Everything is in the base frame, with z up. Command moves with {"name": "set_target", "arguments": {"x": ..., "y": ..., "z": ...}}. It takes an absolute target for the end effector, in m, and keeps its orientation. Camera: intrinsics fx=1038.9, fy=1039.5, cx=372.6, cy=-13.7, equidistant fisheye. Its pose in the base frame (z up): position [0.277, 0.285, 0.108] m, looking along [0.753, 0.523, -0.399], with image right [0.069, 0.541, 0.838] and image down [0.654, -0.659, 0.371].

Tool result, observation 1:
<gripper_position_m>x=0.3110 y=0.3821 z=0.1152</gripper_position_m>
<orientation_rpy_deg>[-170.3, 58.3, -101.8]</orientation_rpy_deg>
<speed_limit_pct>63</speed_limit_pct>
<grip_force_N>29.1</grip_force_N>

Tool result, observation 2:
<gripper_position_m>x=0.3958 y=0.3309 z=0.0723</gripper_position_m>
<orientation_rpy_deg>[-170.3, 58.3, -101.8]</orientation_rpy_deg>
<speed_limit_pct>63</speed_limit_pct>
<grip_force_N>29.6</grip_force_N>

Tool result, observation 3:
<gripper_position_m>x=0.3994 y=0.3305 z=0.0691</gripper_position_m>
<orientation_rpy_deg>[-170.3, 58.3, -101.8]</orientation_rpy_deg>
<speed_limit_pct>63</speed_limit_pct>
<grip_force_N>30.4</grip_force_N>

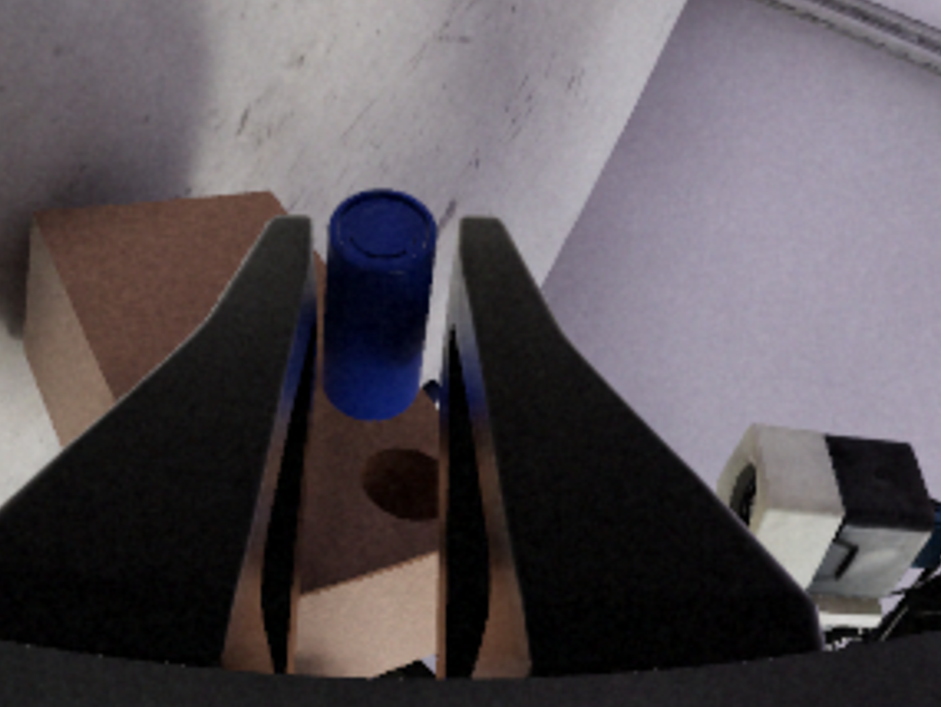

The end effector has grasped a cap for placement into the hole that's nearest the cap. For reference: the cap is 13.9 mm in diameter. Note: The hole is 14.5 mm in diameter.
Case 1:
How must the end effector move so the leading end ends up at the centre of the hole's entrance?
{"name": "set_target", "arguments": {"x": 0.4127, "y": 0.3227, "z": 0.0797}}
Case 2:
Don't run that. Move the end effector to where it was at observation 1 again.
{"name": "set_target", "arguments": {"x": 0.3110, "y": 0.3821, "z": 0.1152}}
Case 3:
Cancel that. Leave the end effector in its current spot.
{"name": "set_target", "arguments": {"x": 0.3994, "y": 0.3305, "z": 0.0691}}
